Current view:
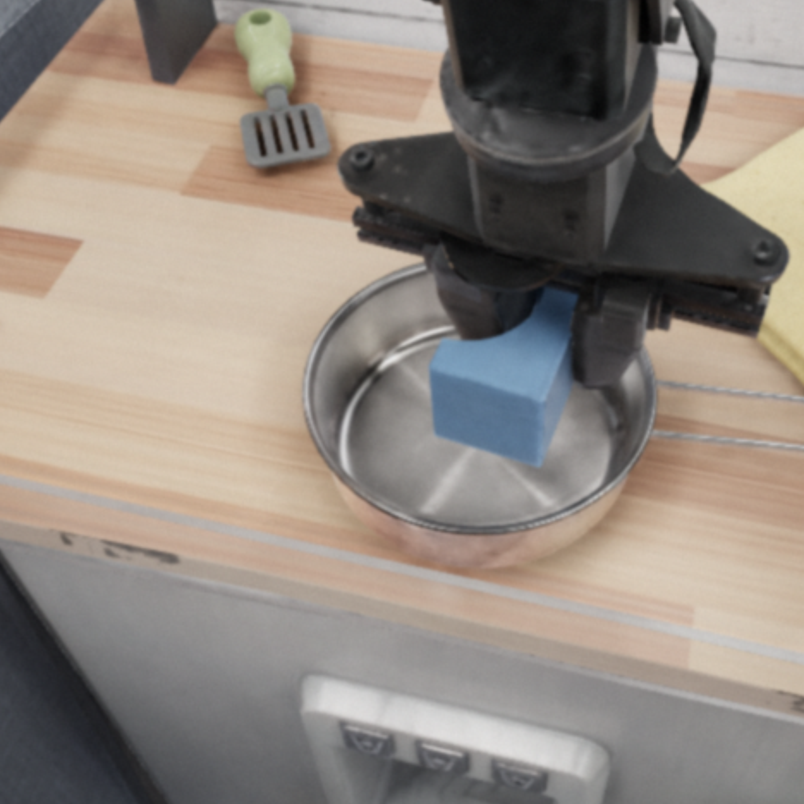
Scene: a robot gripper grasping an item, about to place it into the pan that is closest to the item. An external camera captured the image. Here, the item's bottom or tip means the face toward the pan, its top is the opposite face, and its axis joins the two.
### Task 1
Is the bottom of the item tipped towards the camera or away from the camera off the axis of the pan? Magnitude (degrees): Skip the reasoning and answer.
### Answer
2° away
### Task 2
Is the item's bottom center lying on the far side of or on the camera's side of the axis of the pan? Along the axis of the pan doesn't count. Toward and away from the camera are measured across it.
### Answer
Far side
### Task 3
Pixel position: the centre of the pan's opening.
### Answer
(478, 378)
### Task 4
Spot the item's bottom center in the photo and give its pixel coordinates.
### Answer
(523, 364)
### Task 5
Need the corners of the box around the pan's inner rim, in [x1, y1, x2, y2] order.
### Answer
[311, 260, 647, 523]
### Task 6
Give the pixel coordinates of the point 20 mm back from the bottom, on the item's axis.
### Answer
(525, 318)
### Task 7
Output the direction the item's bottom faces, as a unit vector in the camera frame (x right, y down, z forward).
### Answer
[0.04, 0.63, 0.78]
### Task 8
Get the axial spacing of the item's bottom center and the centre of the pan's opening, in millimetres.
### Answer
4.1
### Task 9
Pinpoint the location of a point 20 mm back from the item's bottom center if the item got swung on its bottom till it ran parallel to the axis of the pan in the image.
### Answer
(525, 315)
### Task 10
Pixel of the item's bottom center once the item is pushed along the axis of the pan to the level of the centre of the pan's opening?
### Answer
(523, 374)
